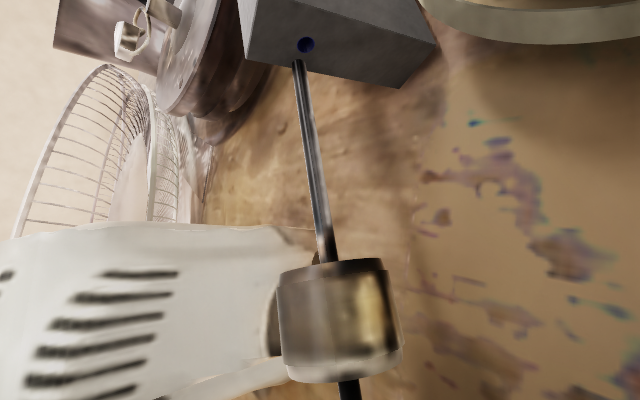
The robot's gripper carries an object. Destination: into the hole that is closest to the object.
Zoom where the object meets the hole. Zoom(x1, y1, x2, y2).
zoom(250, 30, 350, 130)
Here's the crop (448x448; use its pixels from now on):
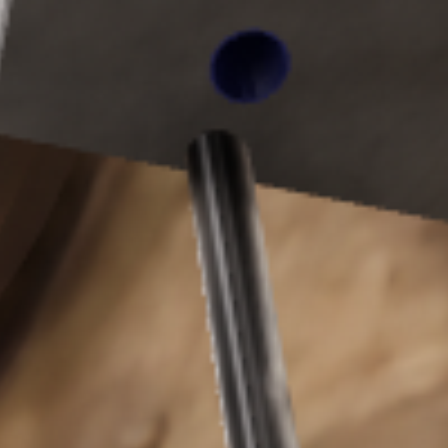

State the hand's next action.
Tilt the object's back end 3° right, pivoting on its leading end. Move the object 5.3 mm right and 3.7 mm to the near side. Then push it straight in.

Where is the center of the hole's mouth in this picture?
(249, 67)

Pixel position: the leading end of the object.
(215, 150)

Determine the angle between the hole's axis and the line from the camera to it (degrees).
40

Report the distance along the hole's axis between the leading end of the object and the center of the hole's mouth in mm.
5.4 mm
